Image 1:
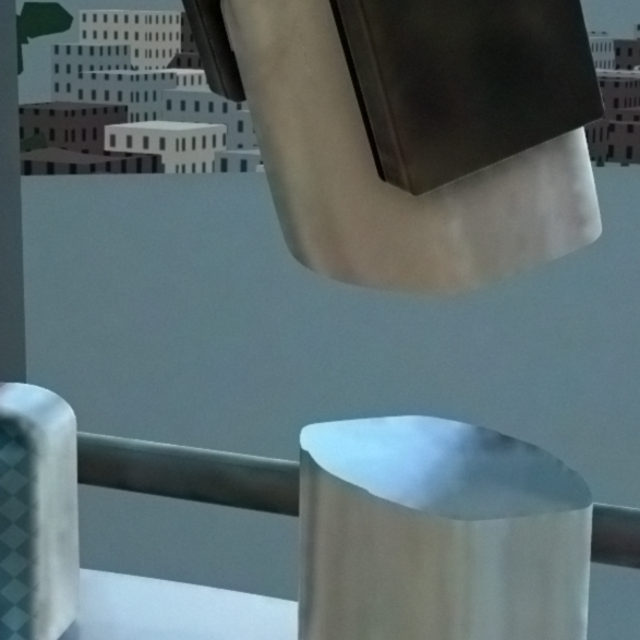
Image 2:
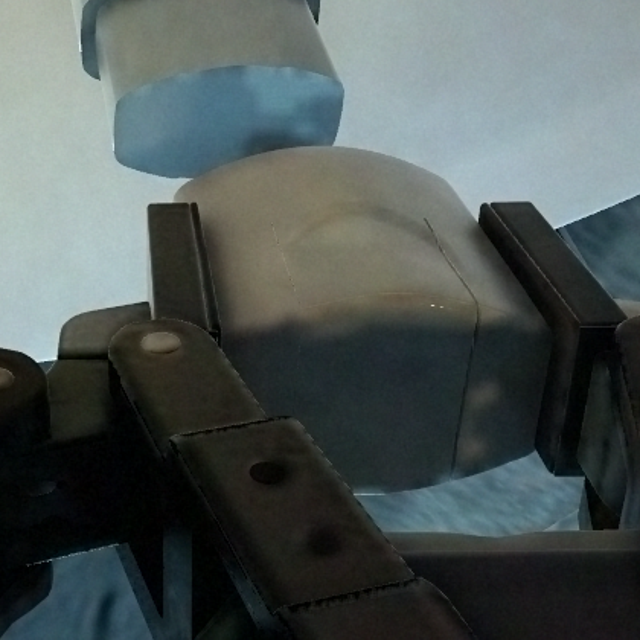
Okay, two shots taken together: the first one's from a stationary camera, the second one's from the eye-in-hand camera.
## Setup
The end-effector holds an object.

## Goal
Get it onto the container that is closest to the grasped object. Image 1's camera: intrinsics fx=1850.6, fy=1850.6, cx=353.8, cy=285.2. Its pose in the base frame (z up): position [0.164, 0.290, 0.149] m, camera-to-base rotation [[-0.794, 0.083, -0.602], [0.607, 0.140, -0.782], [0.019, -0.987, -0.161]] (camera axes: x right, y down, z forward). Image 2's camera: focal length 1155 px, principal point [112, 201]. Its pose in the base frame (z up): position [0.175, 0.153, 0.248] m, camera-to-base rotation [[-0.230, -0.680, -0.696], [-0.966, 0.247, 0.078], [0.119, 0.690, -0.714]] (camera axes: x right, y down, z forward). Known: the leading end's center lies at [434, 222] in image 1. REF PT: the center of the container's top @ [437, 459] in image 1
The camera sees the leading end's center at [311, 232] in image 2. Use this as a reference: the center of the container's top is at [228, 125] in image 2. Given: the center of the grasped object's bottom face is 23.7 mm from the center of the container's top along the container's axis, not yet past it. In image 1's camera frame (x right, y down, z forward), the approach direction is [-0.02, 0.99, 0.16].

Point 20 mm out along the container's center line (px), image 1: [443, 269]
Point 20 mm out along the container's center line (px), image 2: [252, 206]
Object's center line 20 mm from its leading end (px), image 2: [336, 297]
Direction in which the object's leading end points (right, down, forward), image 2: [-0.03, -0.44, 0.90]
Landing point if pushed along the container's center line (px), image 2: [278, 135]
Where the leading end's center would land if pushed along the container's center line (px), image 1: [428, 437]
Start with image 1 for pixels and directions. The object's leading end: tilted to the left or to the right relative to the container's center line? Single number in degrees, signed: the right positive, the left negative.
+14
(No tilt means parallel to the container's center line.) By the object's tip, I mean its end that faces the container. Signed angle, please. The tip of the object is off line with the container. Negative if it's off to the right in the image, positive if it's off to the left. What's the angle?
-14°
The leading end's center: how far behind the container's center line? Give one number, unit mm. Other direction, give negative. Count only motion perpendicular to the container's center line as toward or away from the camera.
+9
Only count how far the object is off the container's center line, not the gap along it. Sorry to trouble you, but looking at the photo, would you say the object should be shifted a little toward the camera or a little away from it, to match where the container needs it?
toward
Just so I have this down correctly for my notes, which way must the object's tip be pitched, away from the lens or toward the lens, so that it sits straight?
Toward
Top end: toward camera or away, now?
toward
